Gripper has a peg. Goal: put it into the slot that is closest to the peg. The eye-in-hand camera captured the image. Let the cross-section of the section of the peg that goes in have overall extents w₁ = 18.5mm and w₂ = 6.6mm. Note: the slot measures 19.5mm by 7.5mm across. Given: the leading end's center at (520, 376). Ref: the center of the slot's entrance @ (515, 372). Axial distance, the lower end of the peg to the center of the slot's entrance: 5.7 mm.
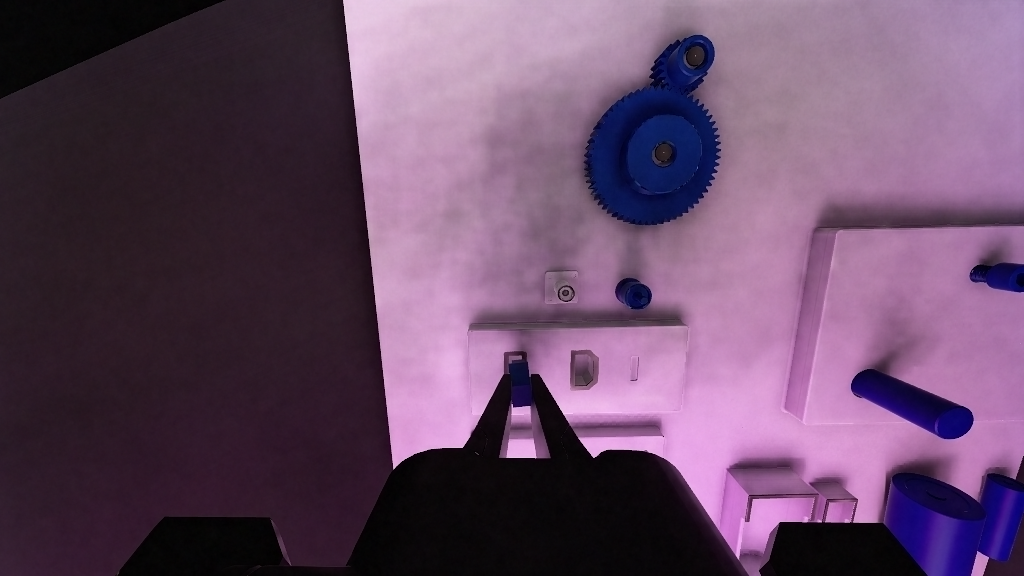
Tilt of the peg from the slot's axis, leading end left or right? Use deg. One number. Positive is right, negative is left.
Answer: 0
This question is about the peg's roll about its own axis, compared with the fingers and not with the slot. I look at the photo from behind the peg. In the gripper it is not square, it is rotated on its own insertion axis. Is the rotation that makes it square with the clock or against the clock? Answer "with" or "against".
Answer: with
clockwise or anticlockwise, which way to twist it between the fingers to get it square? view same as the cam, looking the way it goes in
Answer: clockwise
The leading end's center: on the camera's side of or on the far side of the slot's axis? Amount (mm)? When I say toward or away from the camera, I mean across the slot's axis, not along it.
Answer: 0.3 mm to the camera's side
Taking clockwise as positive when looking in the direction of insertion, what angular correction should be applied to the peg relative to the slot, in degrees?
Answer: 6°
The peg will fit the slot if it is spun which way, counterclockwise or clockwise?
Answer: clockwise
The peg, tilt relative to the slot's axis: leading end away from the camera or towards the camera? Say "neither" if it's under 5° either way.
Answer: away
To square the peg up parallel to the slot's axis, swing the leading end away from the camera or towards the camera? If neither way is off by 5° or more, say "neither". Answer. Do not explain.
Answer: towards
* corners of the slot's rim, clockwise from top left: (508, 355), (522, 355), (522, 388), (508, 389)
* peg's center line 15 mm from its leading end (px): (520, 387)
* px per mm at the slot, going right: 1.8
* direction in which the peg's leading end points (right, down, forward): [-0.01, -0.08, 1.00]
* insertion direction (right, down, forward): [0.00, -0.21, 0.98]
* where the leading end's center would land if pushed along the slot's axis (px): (519, 371)
